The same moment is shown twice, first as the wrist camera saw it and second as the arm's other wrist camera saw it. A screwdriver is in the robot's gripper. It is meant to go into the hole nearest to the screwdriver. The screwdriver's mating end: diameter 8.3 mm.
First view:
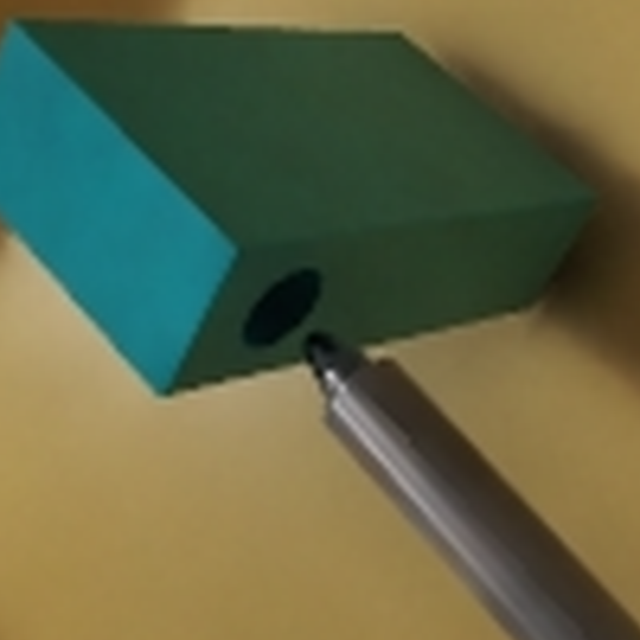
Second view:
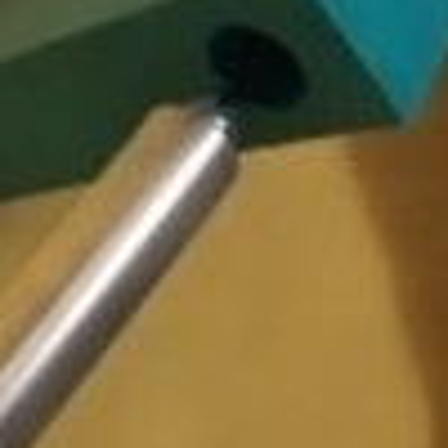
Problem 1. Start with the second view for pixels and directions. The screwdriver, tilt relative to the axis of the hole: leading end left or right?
Right
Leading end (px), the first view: (308, 334)
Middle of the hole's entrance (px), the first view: (283, 308)
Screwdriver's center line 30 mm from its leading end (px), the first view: (539, 590)
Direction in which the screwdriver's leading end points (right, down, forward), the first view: [-0.65, -0.61, 0.44]
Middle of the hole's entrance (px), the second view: (256, 68)
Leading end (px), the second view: (235, 93)
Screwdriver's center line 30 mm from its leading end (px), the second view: (38, 343)
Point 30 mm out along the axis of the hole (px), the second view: (88, 328)
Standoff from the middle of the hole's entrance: 3.4 mm
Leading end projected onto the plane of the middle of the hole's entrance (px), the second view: (252, 67)
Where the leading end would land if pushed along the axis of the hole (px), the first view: (284, 310)
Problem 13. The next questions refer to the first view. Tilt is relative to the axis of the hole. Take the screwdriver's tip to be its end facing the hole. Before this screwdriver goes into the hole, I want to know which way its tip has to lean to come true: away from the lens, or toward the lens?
Away from the lens
